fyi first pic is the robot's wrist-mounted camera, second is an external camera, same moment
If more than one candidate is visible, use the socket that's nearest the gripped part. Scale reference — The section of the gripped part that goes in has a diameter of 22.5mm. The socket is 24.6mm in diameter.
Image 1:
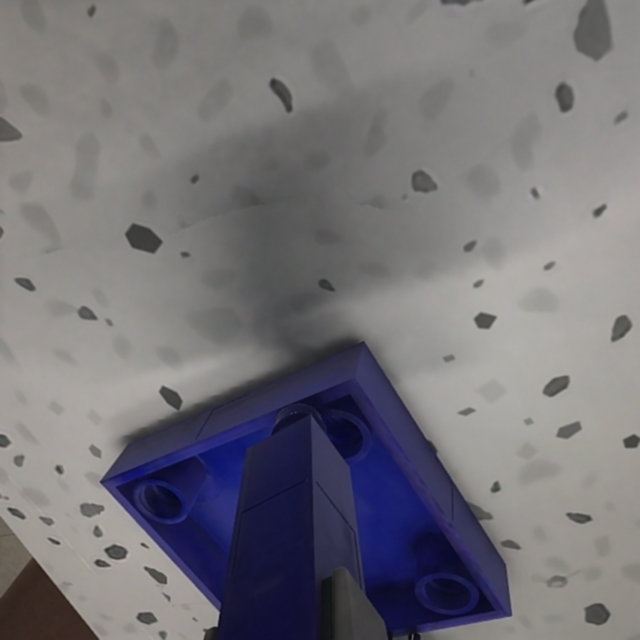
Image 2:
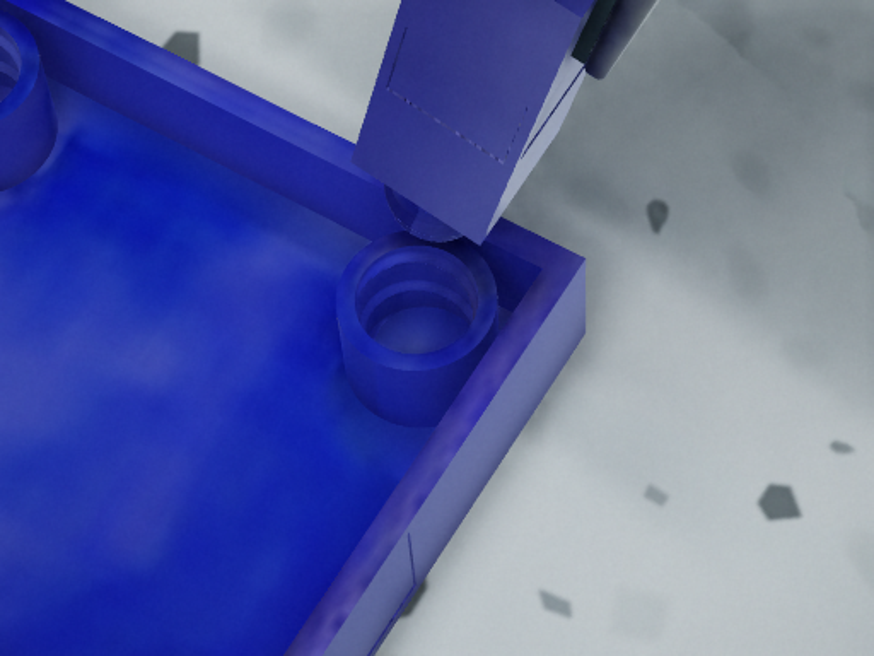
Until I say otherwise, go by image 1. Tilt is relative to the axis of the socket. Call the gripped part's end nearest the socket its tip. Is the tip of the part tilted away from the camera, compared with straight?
Yes

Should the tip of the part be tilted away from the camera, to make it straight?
No

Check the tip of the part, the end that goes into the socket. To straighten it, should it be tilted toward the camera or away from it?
Toward the camera

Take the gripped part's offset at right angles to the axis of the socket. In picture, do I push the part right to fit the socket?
Yes

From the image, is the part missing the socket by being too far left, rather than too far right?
Yes

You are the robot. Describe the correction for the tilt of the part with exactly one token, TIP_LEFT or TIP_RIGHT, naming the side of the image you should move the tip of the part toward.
TIP_RIGHT

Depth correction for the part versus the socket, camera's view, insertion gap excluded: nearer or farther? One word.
farther

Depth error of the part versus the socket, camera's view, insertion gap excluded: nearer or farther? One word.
nearer
